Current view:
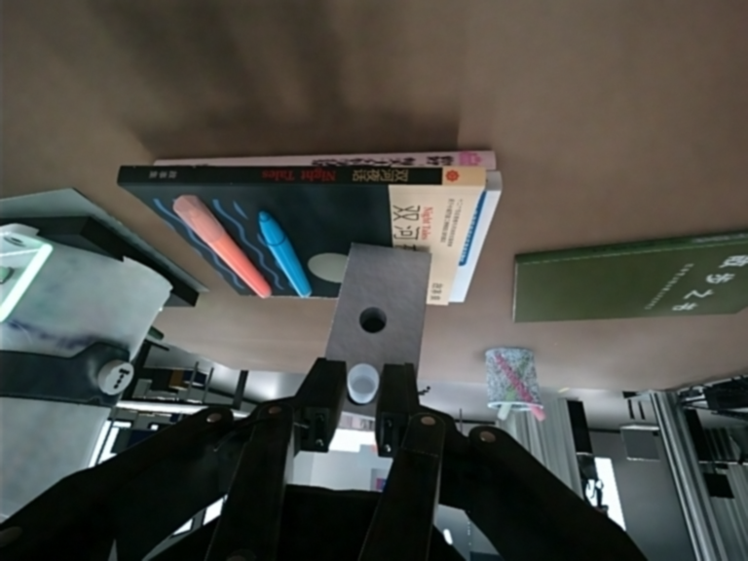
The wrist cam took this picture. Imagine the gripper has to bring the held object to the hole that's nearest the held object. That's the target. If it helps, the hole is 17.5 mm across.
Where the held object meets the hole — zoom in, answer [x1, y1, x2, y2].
[290, 340, 390, 440]
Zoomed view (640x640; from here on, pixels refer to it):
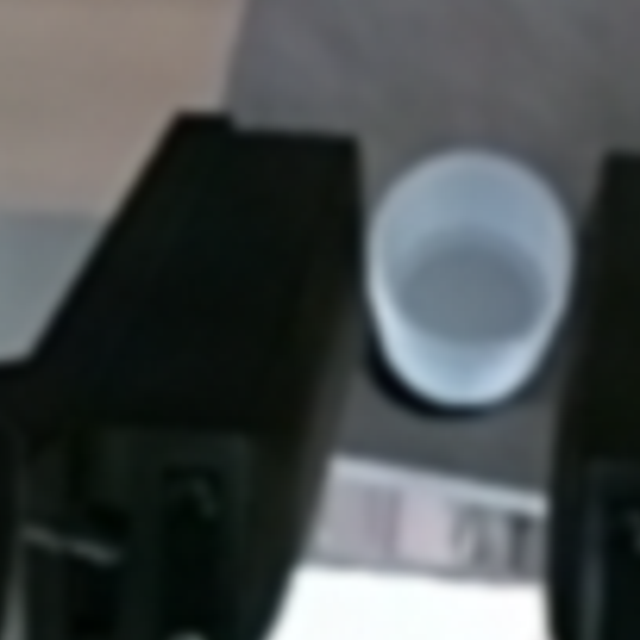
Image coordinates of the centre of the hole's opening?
(446, 316)
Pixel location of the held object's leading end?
(466, 313)
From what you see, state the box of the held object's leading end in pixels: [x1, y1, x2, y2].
[380, 226, 552, 404]
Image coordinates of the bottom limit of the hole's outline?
(444, 418)
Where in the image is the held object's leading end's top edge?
(467, 226)
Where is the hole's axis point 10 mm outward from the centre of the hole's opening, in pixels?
(439, 298)
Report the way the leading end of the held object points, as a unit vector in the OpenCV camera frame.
[-0.04, 0.44, 0.89]
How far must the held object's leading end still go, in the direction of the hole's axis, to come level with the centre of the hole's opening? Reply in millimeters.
Can't tell exactly from nearly end-on: probably 0 to 6 mm. A look from the side would settle it.
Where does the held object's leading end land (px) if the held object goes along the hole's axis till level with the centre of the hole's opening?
(467, 316)
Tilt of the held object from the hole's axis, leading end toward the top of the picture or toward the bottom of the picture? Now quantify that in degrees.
0°
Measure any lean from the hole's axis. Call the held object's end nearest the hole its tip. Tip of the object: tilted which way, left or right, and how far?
4° to the left
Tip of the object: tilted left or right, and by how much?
Left by 4°
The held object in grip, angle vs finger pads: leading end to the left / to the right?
left
